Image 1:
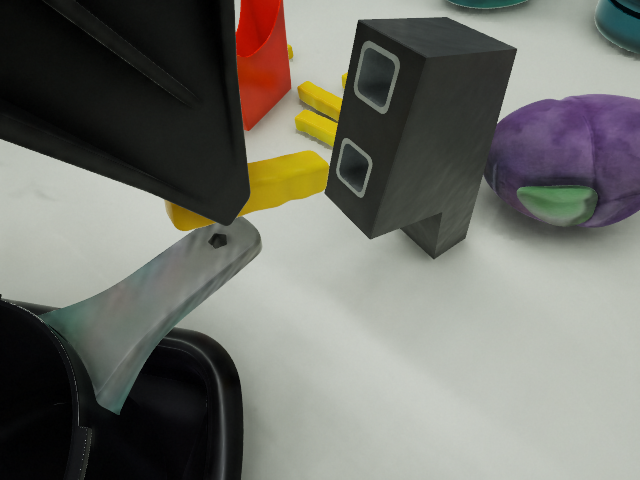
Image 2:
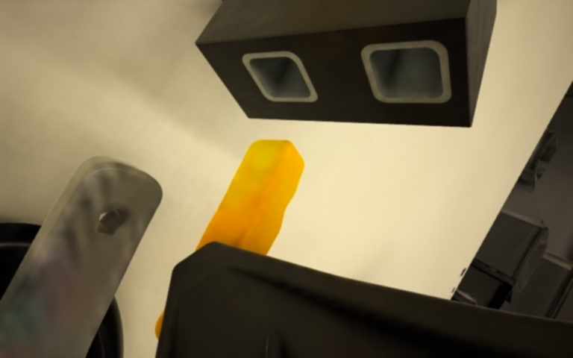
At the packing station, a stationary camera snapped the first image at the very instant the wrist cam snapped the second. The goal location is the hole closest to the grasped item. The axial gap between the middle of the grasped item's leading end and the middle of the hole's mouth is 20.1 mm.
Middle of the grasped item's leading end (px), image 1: (321, 169)
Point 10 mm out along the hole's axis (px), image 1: (332, 173)
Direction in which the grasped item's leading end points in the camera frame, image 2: [0.38, -0.83, 0.41]
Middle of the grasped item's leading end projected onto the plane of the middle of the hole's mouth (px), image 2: (309, 91)
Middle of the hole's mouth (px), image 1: (353, 167)
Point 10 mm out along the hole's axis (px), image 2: (266, 105)
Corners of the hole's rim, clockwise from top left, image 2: (245, 59), (292, 55), (313, 97), (269, 97)
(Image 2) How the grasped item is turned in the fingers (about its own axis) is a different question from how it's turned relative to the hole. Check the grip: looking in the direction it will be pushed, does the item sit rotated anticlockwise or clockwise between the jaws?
It sits rotated clockwise between the jaws.
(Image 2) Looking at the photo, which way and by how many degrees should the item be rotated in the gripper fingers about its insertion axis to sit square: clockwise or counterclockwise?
counterclockwise, 9°
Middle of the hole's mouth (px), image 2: (280, 78)
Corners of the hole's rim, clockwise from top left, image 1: (345, 140), (370, 161), (360, 194), (338, 173)
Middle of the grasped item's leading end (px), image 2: (282, 148)
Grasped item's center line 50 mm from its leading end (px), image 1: (179, 205)
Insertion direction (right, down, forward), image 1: [0.82, -0.29, 0.49]
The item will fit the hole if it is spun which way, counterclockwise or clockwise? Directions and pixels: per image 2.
clockwise
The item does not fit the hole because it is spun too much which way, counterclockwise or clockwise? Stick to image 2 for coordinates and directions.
counterclockwise
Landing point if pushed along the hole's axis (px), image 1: (365, 158)
